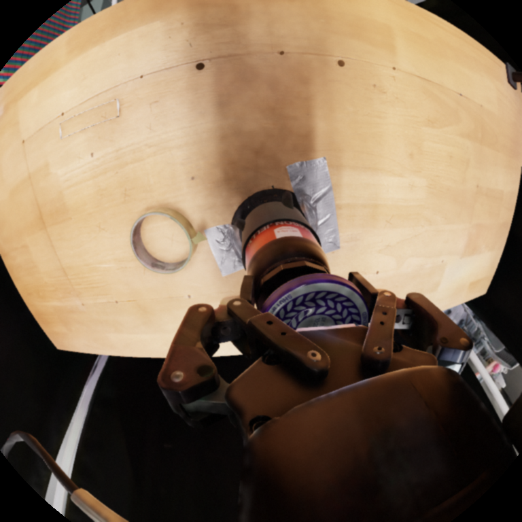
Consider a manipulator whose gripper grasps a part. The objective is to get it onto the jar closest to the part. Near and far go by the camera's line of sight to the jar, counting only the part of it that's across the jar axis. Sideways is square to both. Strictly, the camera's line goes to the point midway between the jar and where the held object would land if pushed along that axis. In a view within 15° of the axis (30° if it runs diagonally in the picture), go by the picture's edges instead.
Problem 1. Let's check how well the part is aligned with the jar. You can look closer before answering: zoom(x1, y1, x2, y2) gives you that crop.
zoom(230, 200, 450, 420)
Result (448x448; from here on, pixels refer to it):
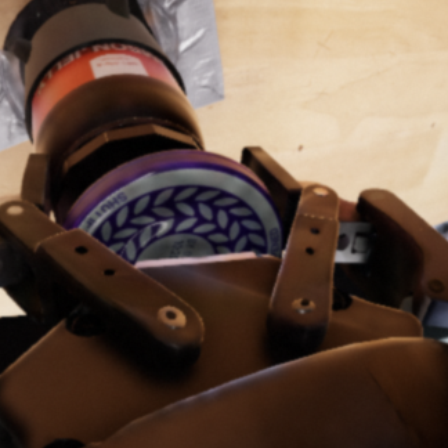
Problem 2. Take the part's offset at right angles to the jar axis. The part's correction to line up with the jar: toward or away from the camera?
Away
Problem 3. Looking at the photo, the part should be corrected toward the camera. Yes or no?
No
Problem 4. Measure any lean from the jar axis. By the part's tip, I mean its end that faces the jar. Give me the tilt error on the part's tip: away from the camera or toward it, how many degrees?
Away from the camera, 11°
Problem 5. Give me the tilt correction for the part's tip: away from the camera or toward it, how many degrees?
Toward the camera, 11°
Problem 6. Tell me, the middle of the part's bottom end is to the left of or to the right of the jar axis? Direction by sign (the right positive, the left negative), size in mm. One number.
5.3
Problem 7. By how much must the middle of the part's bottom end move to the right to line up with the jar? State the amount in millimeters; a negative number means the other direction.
-5.3
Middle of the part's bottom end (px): (170, 255)
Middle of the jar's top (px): (137, 207)
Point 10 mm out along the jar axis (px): (143, 226)
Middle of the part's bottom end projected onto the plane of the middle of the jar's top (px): (147, 189)
